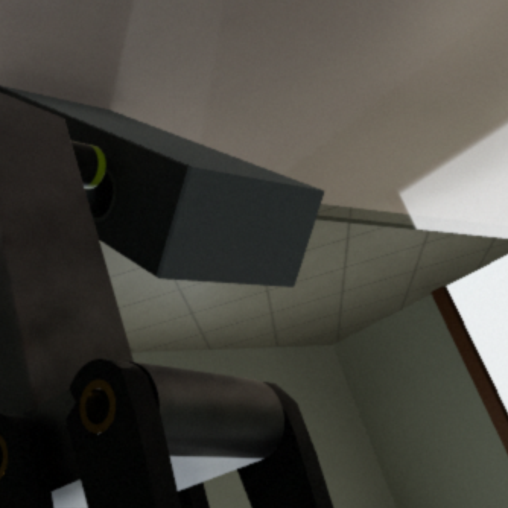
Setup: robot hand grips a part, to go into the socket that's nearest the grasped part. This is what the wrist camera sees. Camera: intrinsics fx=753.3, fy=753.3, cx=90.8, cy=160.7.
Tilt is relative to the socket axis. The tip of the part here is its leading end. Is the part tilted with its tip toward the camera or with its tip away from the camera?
It's tilted 11° with its tip away from the camera.
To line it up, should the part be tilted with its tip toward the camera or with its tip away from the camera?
Tilt it 11° with its tip toward the camera.
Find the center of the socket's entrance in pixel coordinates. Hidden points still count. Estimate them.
(98, 194)
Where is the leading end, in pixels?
(91, 167)
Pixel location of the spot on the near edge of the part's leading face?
(107, 169)
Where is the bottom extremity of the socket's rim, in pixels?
(95, 217)
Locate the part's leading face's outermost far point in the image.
(75, 165)
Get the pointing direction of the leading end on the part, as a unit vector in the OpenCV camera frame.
[0.69, 0.13, 0.72]
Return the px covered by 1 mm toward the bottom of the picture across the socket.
4.2
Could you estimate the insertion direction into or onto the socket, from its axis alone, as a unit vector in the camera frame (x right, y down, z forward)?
[0.81, 0.14, 0.57]
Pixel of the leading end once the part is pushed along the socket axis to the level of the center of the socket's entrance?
(102, 169)
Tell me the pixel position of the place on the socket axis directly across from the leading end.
(87, 193)
